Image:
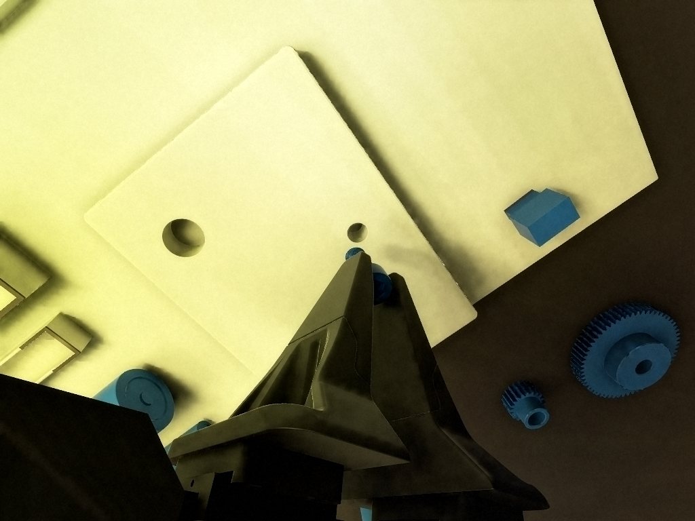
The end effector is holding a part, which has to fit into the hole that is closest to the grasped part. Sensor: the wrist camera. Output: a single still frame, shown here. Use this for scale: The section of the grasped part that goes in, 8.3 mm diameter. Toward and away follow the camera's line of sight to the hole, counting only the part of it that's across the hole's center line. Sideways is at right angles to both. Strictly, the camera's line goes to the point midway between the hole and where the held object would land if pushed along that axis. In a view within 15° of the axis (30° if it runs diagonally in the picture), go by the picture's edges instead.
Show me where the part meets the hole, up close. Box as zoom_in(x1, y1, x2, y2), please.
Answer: zoom_in(310, 190, 410, 290)
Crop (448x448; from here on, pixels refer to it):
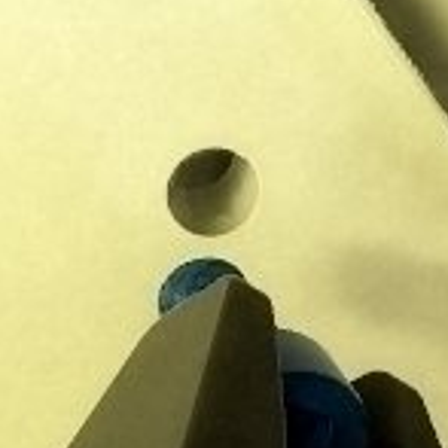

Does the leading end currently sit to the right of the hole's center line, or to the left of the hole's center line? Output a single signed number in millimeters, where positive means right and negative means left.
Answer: -4.9

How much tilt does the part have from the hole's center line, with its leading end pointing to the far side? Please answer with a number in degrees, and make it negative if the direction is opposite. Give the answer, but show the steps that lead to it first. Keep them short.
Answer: If it were straight, the part would be seen about 24° from end-on
It's seen about 28° from end-on
Its back end leans 28 - 24 = 4° to the far side, so its leading end points to the near side
Answer: -4

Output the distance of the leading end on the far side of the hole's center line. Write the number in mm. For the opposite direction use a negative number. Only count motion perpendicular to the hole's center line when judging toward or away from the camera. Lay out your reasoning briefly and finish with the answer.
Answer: Leading end at [202, 296], hole at [213, 193]
Gap along the axis ≈ 17.7 mm
Pushed straight in, it lands at [174, 229]
Its miss has a component of 17.2 px to the far side
Scale that way ≈ 9.52 px/mm
Offset = 17.2 / 9.52 = 1.8 mm
Answer: 1.8

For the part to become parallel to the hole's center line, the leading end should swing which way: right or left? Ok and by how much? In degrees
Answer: 4° right

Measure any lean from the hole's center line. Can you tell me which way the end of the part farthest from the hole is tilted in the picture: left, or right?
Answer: Right
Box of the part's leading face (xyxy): [157, 253, 246, 339]
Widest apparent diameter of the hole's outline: 92 px
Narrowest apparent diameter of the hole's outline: 86 px
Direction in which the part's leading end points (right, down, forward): [-0.22, -0.41, 0.88]
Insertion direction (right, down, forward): [-0.13, -0.39, 0.91]
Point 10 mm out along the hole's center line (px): [230, 228]
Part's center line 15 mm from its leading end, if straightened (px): [229, 365]
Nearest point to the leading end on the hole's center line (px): [244, 257]
